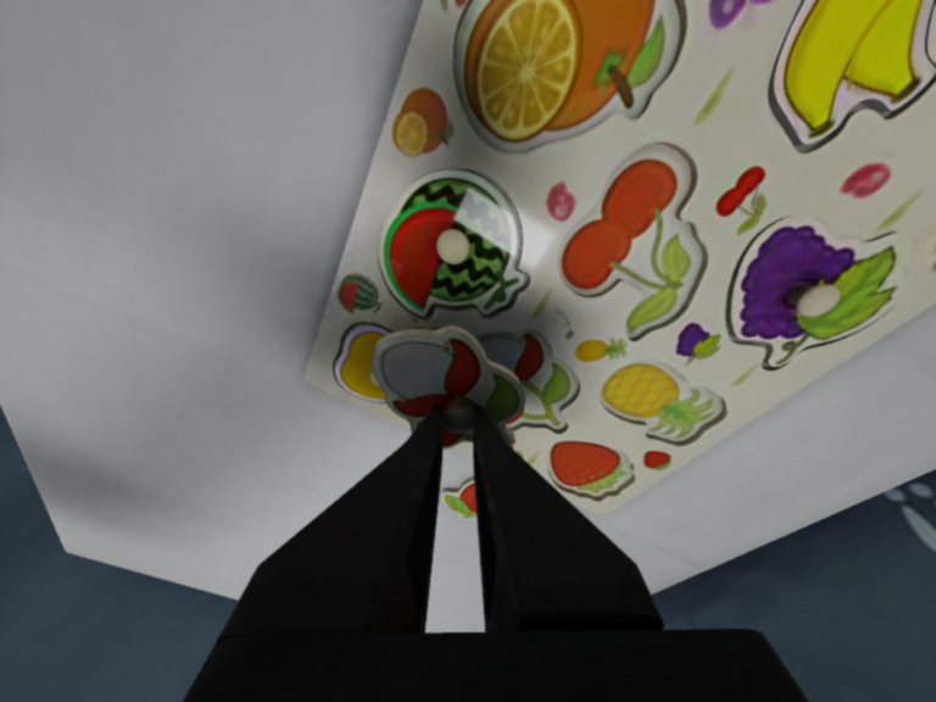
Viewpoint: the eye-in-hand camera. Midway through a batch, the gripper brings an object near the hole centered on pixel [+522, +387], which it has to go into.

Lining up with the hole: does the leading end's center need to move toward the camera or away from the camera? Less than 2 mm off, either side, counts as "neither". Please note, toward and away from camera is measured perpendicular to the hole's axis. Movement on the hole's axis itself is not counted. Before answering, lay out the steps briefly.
Leading end at (455, 395), hole at (522, 387)
Gap along the axis ≈ 30.0 mm
Pushed straight in, it lands at (461, 358)
Its miss has a component of 29.4 px toward the camera
Scale that way ≈ 1.58 px/mm
Offset = 29.4 / 1.58 = 18.6 mm
Answer: Away
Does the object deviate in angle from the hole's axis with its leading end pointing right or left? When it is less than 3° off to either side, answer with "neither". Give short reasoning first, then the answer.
Leading end at (455, 395)
10 mm back along its center line: (455, 412)
If it were straight, that would be at (452, 411)
The difference has a component of 1.9 px right
At about 2.52 px/mm, that's 1.9 / 2.52 = 0.8 mm
Its tail end leans asin(0.8 / 10) = 5° that way, so its leading end points left
Answer: Left
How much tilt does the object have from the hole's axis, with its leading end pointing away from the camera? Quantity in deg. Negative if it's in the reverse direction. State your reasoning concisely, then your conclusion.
Leading end at (455, 395)
10 mm back along its center line: (455, 412)
If it were straight, that would be at (452, 411)
The difference has a component of 2.0 px away from the camera
At about 1.96 px/mm, that's 2.0 / 1.96 = 1.0 mm
Its tail end leans asin(1.0 / 10) = 6° that way, so its leading end points toward the camera
Answer: -6
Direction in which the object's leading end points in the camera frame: [-0.01, -0.57, 0.82]
